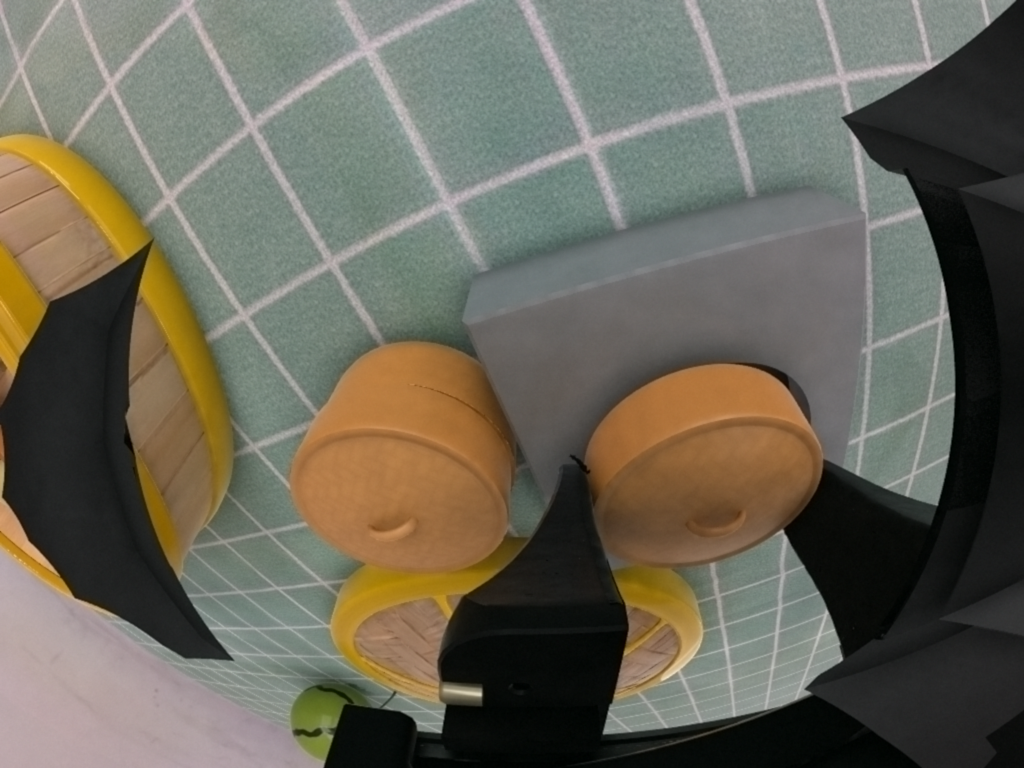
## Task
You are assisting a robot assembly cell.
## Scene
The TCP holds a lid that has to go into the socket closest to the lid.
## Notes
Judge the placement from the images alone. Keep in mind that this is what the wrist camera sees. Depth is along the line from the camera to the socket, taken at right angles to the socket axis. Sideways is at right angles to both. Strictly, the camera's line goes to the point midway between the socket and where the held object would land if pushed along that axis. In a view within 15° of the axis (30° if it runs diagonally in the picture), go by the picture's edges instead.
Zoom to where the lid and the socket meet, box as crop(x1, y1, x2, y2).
crop(460, 140, 950, 630)
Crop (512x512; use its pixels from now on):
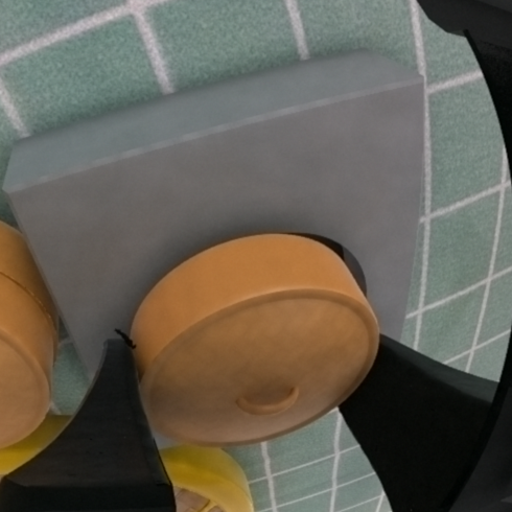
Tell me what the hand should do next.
Swing the lid's back end 3° toward the camera, pivoting on its leading end. Move the lid 6 mm right and 9 mm away from the camera. Then slide it straight in.
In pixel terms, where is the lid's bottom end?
[246, 329]
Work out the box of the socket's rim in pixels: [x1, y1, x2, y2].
[157, 232, 366, 399]
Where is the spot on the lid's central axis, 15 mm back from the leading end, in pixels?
[260, 374]
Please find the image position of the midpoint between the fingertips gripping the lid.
[240, 360]
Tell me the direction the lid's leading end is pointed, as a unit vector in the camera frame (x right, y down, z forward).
[0.02, -0.62, 0.78]
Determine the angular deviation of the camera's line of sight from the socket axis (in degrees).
48
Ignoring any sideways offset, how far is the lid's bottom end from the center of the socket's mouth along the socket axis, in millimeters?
5 mm
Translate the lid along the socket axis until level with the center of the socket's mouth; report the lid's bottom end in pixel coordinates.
[241, 316]
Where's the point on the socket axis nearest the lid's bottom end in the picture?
[272, 341]
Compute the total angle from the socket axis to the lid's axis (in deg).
4
